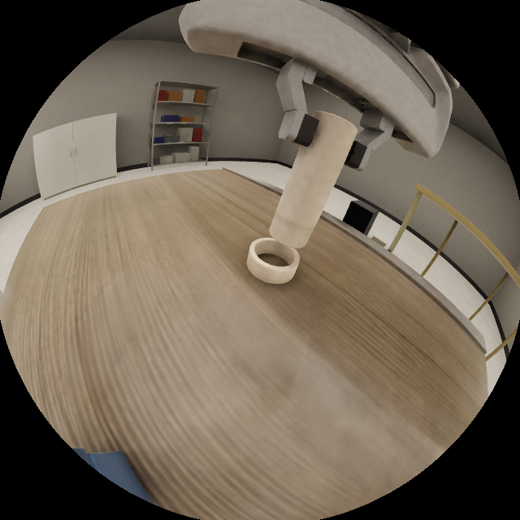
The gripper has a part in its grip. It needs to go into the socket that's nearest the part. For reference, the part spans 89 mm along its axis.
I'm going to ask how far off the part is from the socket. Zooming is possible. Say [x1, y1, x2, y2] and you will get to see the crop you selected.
[180, 60, 440, 320]
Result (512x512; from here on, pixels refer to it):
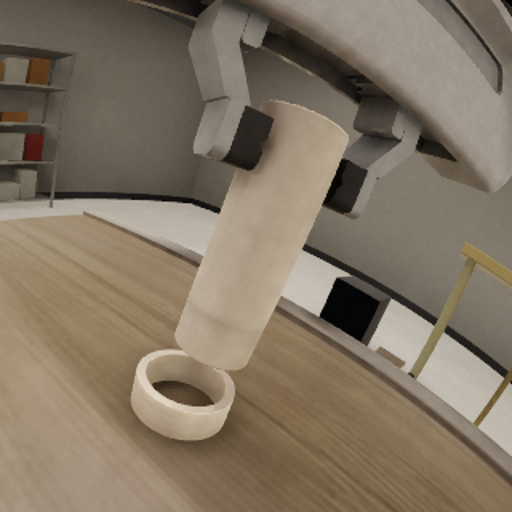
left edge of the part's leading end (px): x=174, y=333
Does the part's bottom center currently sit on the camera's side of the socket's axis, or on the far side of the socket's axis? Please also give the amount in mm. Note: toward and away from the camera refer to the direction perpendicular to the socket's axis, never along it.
2.1 mm to the far side
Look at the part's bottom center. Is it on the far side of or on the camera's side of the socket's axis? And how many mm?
2.1 mm to the far side
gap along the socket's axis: 15.1 mm
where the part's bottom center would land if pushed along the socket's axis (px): x=200, y=379
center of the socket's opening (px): x=186, y=378
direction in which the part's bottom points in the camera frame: [-0.29, 0.76, 0.58]
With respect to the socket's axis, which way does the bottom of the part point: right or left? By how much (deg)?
5 deg left
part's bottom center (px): x=211, y=347
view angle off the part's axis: 64 deg
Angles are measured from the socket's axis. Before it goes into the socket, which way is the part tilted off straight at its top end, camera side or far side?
Far side
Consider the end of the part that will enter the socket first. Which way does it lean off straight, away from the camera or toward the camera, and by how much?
Toward the camera, 3°
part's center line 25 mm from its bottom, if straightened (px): x=230, y=287
